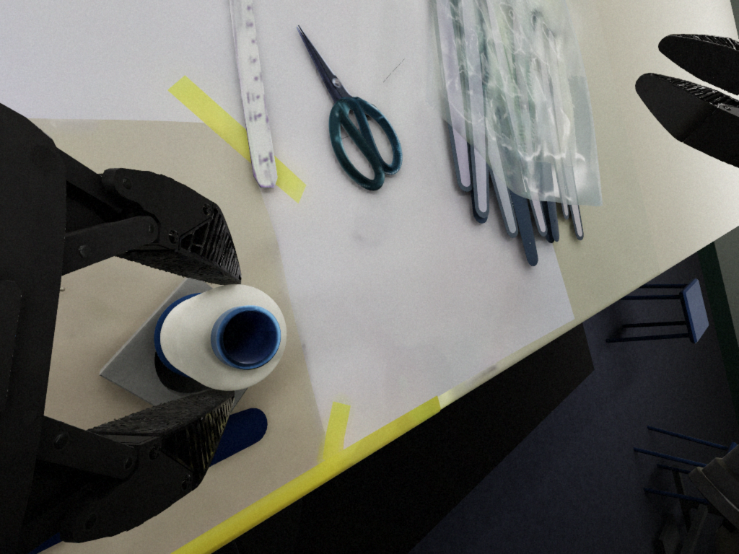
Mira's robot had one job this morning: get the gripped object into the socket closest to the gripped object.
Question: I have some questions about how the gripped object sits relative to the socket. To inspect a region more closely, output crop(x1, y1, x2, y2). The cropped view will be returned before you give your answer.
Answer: crop(90, 220, 290, 420)
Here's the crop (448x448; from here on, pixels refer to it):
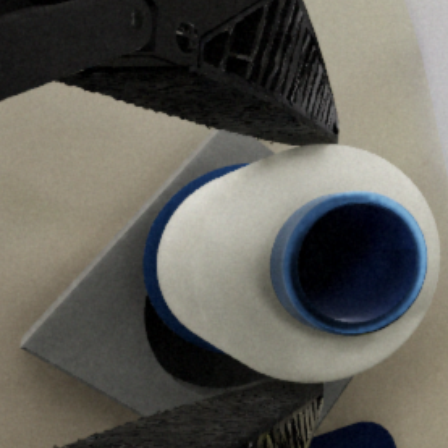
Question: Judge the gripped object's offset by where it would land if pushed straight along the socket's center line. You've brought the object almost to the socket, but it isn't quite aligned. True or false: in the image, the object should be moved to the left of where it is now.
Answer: False
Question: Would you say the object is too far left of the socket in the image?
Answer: Yes
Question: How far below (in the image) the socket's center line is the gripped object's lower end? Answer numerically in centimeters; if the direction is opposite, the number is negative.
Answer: -1.45
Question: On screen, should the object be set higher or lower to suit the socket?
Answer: lower
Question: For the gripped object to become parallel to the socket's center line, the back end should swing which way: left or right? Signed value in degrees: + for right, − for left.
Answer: 1
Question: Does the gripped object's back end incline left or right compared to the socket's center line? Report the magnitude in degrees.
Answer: 1° left
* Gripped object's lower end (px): (250, 257)
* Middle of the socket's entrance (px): (251, 303)
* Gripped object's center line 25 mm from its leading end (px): (267, 257)
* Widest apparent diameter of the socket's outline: 207 px
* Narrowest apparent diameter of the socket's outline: 184 px
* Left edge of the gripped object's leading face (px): (142, 257)
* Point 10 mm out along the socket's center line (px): (258, 305)
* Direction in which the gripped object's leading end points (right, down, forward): [-0.56, 0.12, 0.82]
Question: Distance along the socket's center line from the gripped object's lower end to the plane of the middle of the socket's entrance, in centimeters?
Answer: Unclear from nearly end-on: roughly 0.00 to 1.50 cm. A look from the side would help.
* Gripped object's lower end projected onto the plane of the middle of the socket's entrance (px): (246, 257)
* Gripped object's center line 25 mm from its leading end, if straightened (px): (269, 258)
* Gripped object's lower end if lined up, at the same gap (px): (256, 304)
